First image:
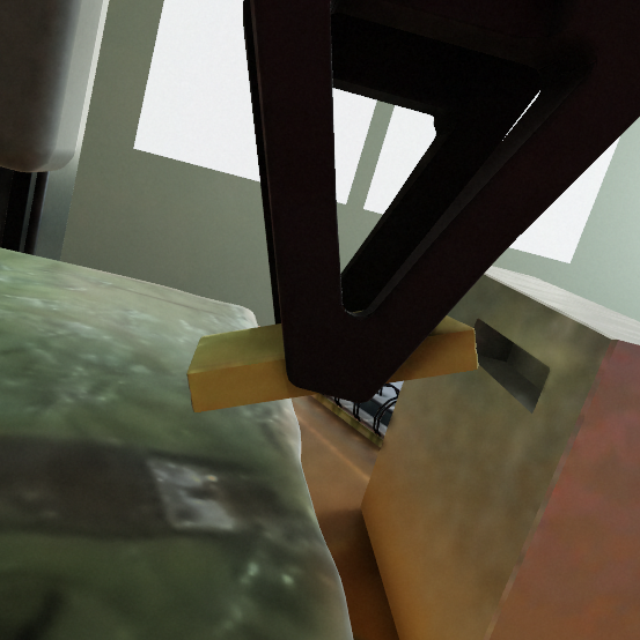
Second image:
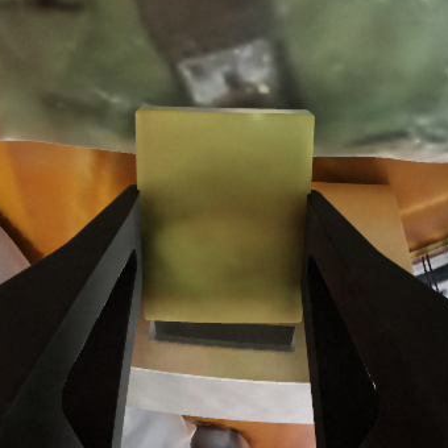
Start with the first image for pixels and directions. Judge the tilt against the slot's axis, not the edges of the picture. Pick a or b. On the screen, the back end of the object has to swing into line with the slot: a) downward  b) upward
b

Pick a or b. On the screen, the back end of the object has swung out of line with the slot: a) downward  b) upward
a

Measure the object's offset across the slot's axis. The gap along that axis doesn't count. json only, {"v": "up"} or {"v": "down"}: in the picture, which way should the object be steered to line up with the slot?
{"v": "down"}

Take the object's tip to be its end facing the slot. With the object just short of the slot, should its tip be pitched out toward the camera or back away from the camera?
Back away from the camera
